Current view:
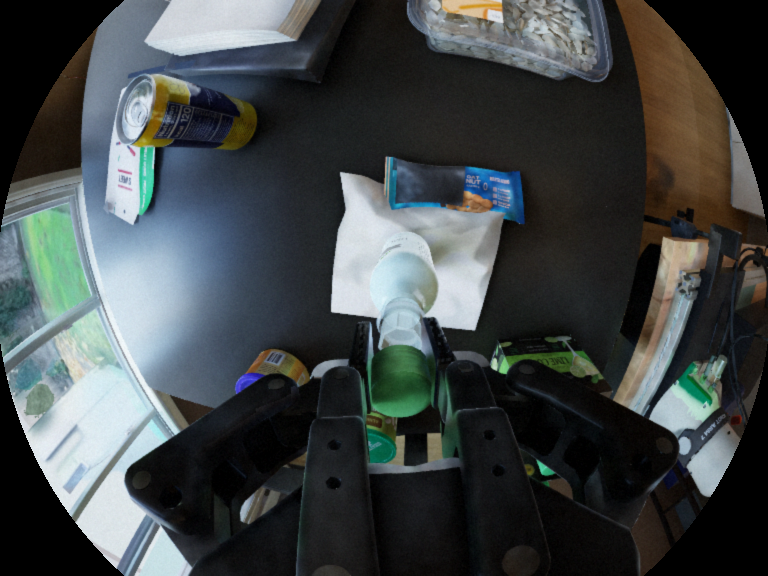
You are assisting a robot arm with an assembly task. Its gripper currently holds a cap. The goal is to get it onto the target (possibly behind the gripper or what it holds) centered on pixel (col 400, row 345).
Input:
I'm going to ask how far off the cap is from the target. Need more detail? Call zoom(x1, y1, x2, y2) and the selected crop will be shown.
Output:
zoom(360, 330, 460, 430)
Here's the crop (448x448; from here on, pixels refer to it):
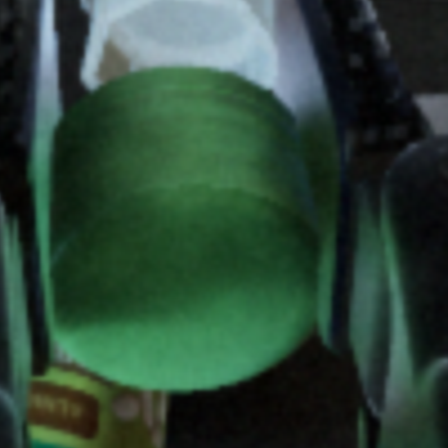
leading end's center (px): (176, 175)
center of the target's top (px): (180, 68)
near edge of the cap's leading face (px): (183, 63)
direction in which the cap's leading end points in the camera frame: [0.00, -0.36, 0.93]

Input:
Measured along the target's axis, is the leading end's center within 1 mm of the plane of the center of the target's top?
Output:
no
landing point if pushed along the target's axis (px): (181, 99)

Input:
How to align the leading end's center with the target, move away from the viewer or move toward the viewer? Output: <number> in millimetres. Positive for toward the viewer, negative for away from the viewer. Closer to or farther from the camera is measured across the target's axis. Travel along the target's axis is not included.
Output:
4

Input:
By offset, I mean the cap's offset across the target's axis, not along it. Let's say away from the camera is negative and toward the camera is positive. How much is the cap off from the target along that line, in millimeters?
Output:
-4 mm

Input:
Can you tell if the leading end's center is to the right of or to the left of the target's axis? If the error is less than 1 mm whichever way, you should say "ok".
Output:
ok

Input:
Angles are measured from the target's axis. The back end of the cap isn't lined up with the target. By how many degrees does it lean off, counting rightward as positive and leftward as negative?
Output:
+5°

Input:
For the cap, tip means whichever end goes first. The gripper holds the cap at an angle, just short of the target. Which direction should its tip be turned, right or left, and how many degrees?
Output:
Right, 5 degrees
